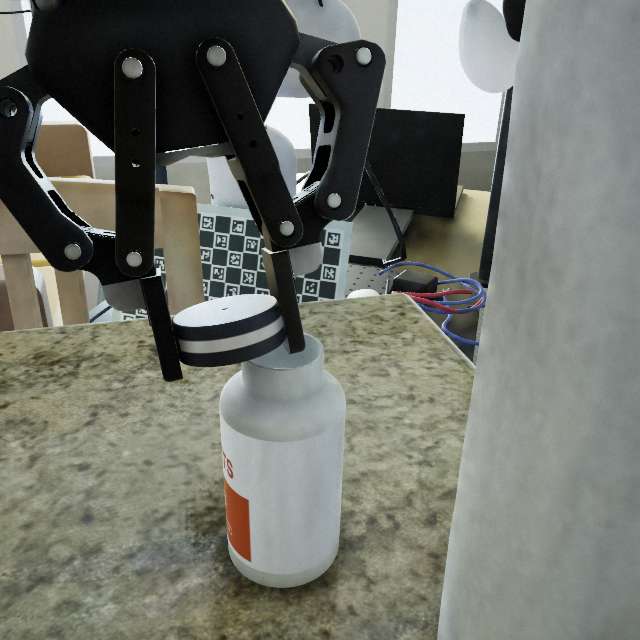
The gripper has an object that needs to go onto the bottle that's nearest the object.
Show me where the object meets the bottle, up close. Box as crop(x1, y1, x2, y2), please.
crop(40, 180, 380, 520)
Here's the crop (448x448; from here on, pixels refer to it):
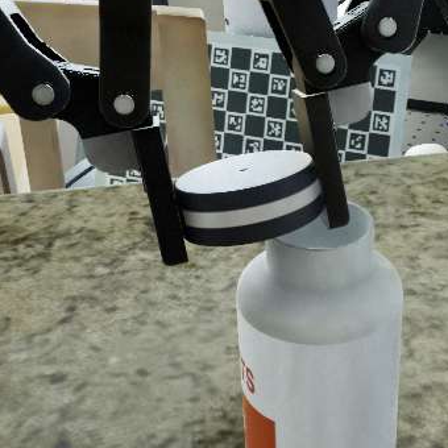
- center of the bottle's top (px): x=319, y=222
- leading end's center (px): x=253, y=219
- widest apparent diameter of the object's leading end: 145 px
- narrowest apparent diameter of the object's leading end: 44 px
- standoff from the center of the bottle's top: 5.5 mm
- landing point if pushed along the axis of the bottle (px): x=254, y=236
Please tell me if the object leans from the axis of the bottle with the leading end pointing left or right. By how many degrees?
9° right
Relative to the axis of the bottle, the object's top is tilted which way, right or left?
left
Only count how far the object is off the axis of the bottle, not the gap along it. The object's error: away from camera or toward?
Toward the camera.
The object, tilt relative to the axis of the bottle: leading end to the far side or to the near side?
near side
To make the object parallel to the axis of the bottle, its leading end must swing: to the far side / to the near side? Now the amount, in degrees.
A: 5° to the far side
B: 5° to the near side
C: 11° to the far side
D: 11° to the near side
C
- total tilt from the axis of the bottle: 14°
